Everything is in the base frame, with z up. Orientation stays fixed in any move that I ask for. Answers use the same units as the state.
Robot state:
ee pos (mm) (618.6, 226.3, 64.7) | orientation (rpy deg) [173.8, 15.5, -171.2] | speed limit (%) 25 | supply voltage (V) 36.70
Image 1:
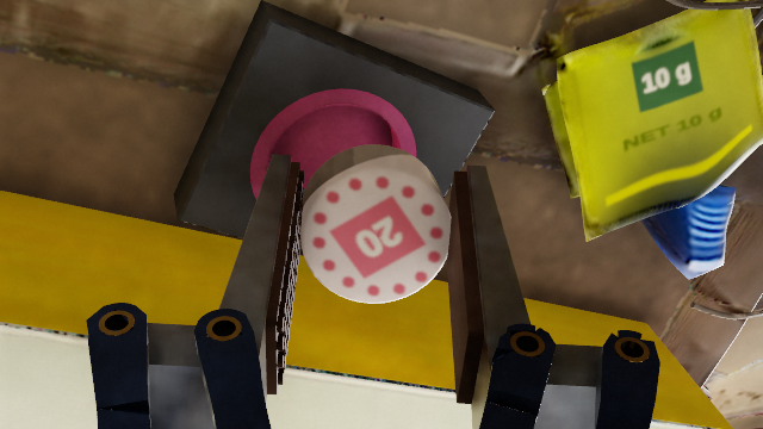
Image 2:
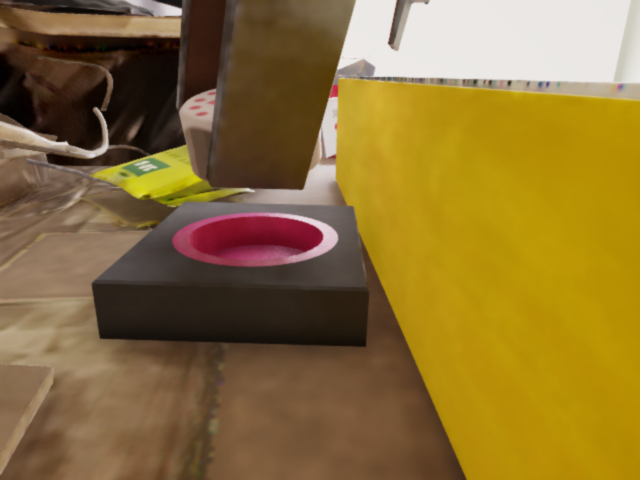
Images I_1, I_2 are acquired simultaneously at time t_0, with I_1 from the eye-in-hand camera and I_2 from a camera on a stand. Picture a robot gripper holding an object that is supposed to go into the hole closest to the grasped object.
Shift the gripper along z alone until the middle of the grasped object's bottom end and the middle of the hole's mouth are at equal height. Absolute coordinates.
(618.6, 226.3, 44.5)
